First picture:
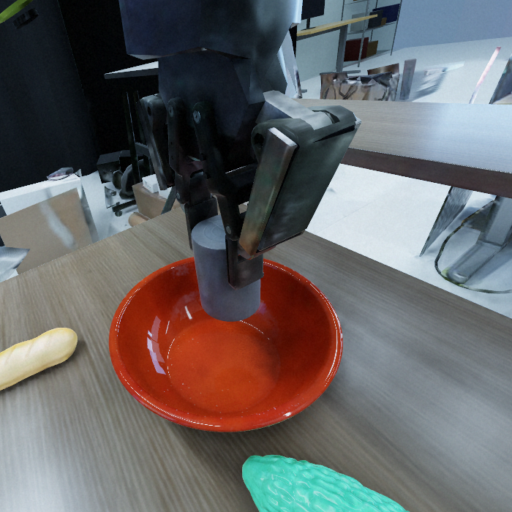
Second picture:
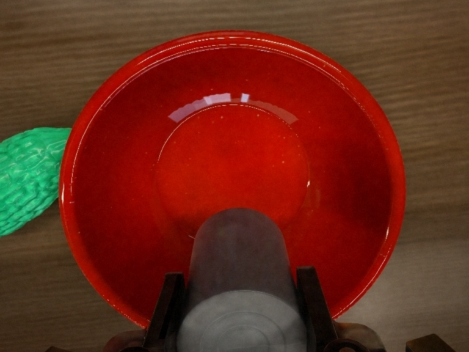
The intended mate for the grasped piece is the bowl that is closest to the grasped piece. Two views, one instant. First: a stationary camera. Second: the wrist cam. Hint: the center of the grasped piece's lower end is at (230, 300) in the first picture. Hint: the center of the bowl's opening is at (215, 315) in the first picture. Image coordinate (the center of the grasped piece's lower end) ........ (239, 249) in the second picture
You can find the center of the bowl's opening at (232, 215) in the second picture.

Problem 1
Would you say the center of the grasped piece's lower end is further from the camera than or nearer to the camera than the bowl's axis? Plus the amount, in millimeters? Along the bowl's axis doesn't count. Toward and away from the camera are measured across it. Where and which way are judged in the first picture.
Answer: 9.4 mm further
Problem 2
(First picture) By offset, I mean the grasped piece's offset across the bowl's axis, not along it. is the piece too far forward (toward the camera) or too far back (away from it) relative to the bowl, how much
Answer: too far back, 9.4 mm
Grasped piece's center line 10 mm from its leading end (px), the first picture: (229, 290)
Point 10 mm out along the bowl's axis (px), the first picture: (214, 305)
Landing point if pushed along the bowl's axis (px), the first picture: (230, 305)
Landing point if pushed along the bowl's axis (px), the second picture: (239, 243)
